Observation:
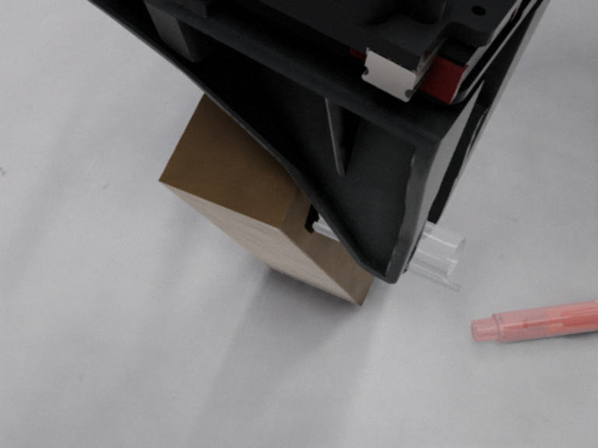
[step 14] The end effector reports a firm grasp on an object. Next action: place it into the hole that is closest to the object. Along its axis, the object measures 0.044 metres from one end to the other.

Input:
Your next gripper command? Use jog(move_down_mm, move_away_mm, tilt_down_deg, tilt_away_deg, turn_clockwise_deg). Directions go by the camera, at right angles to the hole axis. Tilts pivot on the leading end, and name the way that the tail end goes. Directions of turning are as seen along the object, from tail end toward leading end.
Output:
jog(-0.5, -1.9, -4, -3, 0)
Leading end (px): (325, 205)
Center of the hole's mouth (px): (321, 202)
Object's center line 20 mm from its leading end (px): (388, 233)
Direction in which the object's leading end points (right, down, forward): [-0.85, -0.40, 0.36]
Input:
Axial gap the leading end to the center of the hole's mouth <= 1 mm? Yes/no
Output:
Yes
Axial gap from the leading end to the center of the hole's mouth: 1 mm
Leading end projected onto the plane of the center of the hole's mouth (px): (323, 204)
